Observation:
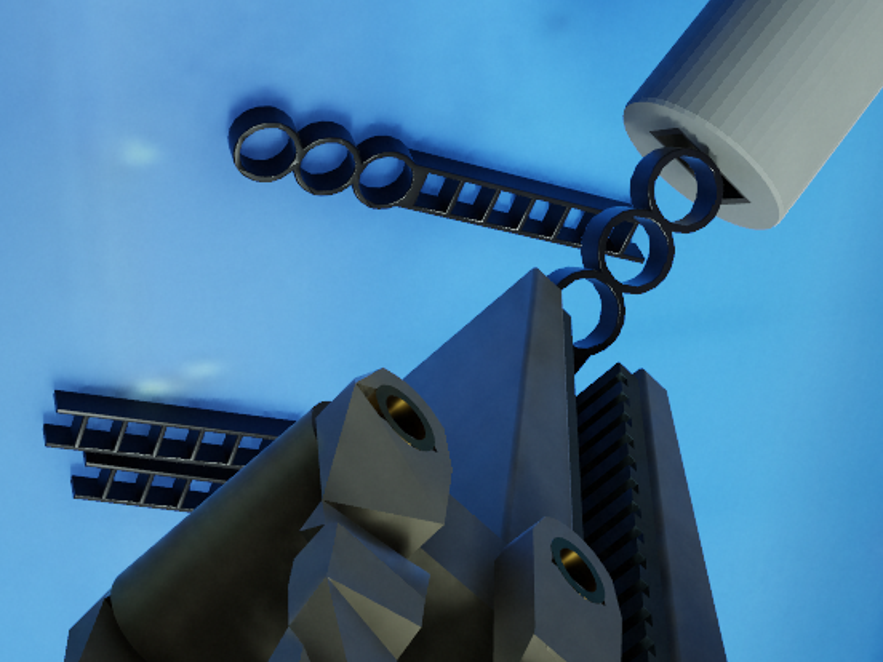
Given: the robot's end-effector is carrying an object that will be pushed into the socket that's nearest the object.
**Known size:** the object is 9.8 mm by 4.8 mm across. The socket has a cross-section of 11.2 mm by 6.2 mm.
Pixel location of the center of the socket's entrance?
(699, 167)
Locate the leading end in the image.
(702, 158)
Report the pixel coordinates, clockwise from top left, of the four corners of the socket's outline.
(655, 136), (681, 133), (744, 198), (717, 199)
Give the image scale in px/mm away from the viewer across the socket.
3.1
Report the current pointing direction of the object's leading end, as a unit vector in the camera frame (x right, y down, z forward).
[0.63, -0.76, 0.17]
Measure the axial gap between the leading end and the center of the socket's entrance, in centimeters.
0.08
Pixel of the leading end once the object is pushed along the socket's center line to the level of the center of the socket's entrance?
(706, 152)
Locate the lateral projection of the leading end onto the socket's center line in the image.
(695, 172)
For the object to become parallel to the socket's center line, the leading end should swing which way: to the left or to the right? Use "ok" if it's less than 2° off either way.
ok
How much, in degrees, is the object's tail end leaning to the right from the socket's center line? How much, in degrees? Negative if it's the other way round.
-1
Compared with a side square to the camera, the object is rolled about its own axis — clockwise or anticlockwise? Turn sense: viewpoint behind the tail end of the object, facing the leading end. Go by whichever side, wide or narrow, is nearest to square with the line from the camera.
Clockwise
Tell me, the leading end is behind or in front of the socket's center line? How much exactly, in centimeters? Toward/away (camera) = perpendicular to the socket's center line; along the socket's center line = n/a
0.50 cm in front
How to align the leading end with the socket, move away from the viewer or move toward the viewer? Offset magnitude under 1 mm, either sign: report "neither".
Away
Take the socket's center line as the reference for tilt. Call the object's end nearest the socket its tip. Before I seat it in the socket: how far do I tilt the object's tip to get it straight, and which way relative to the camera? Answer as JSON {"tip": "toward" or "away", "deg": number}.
{"tip": "away", "deg": 4}
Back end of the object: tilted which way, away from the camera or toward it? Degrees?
Away from the camera, 4°
